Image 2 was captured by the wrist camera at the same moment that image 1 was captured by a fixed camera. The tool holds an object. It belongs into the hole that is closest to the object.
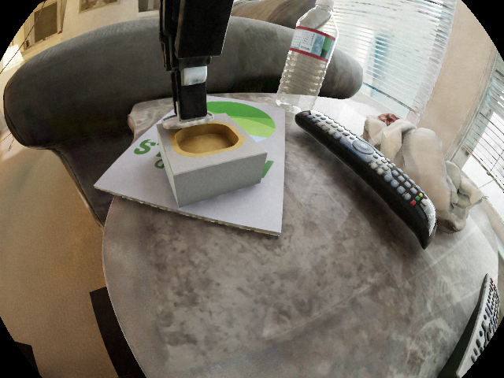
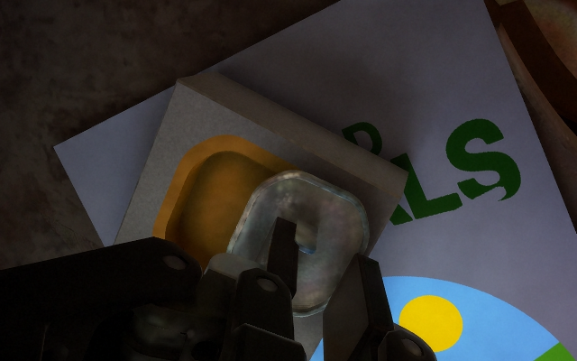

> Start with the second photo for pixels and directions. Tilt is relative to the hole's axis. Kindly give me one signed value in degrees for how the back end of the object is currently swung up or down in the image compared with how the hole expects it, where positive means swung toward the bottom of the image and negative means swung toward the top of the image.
+3°
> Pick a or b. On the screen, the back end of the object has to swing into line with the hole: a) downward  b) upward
b
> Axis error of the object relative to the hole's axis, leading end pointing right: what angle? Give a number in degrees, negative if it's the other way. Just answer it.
-11
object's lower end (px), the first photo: (187, 120)
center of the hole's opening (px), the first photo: (206, 136)
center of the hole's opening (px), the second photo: (234, 231)
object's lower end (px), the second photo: (297, 242)
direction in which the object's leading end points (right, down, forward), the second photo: [0.06, -0.31, 0.95]
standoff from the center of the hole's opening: 6.4 mm
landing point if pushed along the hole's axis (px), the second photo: (302, 235)
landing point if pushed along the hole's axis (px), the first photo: (187, 128)
